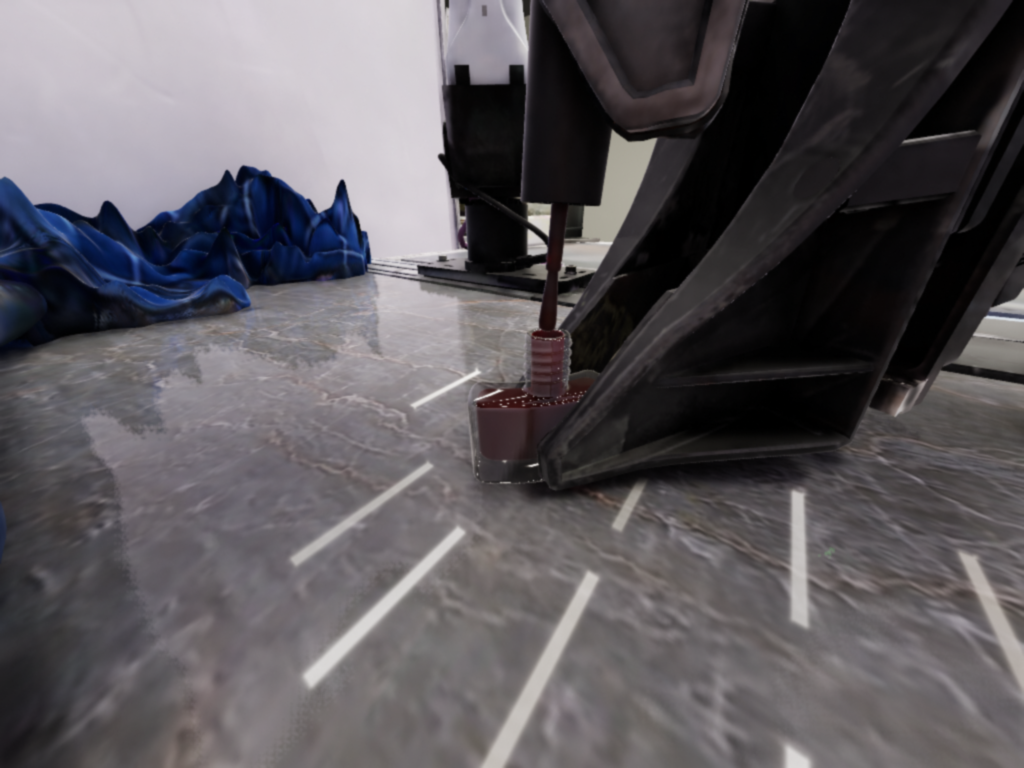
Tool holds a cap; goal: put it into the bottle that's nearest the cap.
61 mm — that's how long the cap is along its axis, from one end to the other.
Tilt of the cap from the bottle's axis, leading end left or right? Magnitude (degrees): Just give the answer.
left, 3.4°

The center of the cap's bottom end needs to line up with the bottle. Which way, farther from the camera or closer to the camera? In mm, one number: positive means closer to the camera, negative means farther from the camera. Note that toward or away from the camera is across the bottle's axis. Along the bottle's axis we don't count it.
-4.6

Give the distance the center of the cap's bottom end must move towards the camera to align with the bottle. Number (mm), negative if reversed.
-4.6

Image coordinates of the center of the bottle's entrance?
(547, 333)

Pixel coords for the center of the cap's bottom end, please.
(546, 329)

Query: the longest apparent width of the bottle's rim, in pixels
30 px

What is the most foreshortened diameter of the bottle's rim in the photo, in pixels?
10 px

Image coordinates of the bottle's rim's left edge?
(532, 333)

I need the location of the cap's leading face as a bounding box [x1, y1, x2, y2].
[538, 326, 555, 332]

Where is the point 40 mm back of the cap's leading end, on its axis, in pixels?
(569, 101)

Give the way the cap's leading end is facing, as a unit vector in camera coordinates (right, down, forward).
[-0.05, 0.88, 0.47]

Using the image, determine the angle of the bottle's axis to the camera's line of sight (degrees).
71.2°

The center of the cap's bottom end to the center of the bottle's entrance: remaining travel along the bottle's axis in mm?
2.6 mm

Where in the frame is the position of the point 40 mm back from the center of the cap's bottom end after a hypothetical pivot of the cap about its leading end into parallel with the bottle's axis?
(555, 101)

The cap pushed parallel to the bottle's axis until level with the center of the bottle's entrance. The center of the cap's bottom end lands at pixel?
(546, 340)
